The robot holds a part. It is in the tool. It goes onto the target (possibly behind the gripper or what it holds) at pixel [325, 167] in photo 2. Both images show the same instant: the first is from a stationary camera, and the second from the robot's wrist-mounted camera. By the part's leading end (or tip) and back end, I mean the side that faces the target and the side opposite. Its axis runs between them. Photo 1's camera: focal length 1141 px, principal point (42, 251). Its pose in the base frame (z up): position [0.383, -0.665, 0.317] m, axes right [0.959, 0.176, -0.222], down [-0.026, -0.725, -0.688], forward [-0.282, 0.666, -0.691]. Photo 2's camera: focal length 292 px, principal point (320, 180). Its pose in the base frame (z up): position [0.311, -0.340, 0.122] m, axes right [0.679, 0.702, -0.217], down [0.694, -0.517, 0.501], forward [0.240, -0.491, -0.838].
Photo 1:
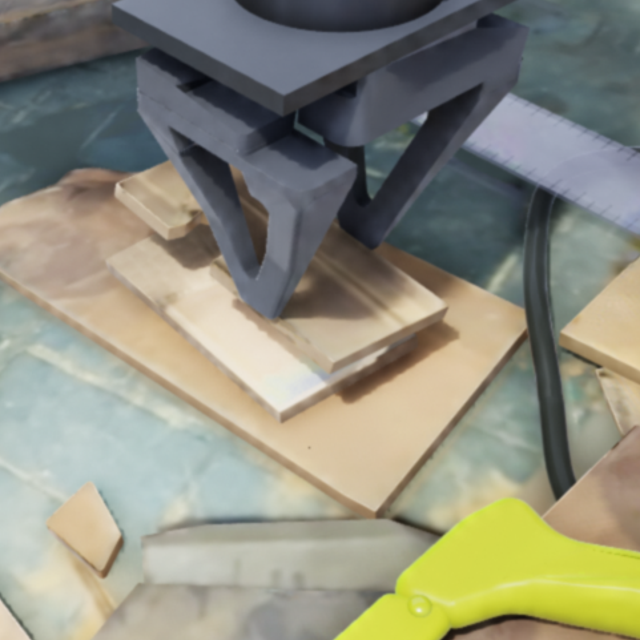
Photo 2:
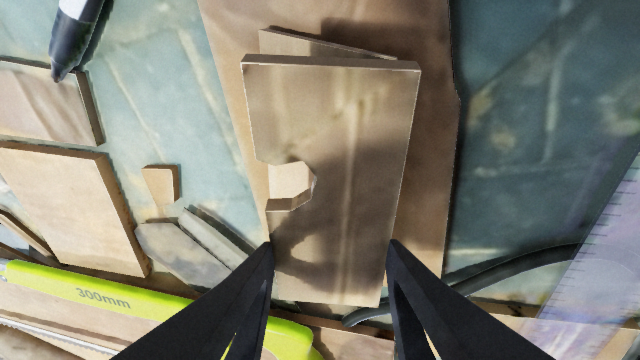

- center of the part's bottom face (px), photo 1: (269, 253)
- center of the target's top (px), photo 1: (249, 294)
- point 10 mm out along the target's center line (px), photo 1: (246, 275)
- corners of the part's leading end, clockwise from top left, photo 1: (114, 197), (211, 148), (443, 316), (339, 384)
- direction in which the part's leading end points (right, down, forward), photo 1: [0.03, 0.73, 0.68]
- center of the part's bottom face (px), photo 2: (329, 208)
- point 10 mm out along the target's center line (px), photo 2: (320, 179)
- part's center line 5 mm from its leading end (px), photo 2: (329, 217)
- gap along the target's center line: 20.3 mm
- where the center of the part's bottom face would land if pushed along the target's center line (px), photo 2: (338, 181)
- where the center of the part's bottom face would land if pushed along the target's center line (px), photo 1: (274, 293)

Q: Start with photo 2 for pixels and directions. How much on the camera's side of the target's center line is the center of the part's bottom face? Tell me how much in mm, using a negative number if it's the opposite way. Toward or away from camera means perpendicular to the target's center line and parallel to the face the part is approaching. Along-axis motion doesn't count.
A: -4.0

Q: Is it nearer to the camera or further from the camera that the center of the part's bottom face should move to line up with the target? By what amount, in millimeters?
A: nearer, 4.0 mm

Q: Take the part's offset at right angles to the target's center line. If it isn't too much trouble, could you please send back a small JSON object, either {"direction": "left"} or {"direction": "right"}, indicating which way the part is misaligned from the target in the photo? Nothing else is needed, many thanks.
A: {"direction": "right"}

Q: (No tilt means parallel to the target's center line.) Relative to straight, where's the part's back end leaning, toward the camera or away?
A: It's leaning away from the camera.

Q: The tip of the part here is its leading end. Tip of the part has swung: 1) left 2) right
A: 1

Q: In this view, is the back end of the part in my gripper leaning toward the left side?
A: No
